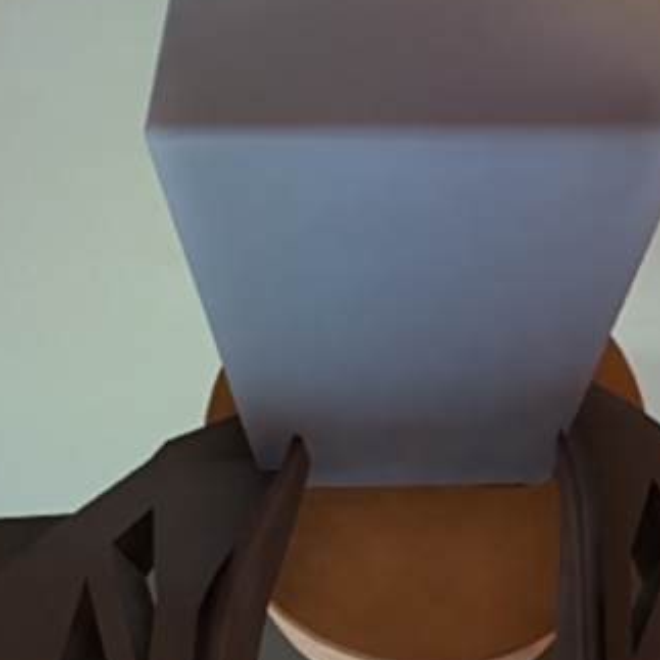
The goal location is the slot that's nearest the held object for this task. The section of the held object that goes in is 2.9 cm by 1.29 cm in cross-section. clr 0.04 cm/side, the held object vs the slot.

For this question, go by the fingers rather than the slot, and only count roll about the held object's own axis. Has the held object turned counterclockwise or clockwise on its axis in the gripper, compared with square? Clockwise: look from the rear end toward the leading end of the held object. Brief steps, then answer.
Across its leading end, its midline runs from [267, 434] to [546, 433]
Square in the fingers, that would run from [267, 430] to [547, 437]
So it's rolled about 2° counterclockwise
Final answer: Counterclockwise
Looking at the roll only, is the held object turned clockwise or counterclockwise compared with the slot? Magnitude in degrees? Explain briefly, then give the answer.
Across its leading end, its midline runs from [267, 434] to [546, 433]
Matched to the slot, that would run from [267, 429] to [547, 438]
So it's rolled about 2° counterclockwise
Final answer: Counterclockwise, 2°
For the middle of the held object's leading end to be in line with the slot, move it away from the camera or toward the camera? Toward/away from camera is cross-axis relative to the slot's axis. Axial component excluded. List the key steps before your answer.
Leading end at [407, 434], slot at [427, 433]
Gap along the axis ≈ 23.9 mm
Pushed straight in, it lands at [406, 495]
Its miss has a component of 63.2 px toward the camera
Scale that way ≈ 7.65 px/mm
Offset = 63.2 / 7.65 = 8.3 mm
Final answer: Away
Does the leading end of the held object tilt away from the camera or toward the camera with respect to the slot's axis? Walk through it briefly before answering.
If it were straight, the held object would be seen about 19° from end-on
It's seen about 22° from end-on
Its rear end leans 22 - 19 = 3° away from the camera, so its leading end points toward the camera
Final answer: Toward
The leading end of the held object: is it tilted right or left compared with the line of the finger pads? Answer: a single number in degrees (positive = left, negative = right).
1
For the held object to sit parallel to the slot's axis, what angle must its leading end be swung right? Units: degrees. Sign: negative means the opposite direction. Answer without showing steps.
0
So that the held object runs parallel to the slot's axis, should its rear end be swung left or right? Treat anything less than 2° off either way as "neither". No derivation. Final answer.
neither
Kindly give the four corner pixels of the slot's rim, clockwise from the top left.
[315, 380], [542, 387], [544, 488], [308, 481]
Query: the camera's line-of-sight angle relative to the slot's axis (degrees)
19°
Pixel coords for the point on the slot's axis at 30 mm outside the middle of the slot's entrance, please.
[434, 337]
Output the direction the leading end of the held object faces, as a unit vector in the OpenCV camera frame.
[-0.03, 0.47, 0.88]
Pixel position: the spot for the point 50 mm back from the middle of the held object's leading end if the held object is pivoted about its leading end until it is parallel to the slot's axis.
[412, 159]
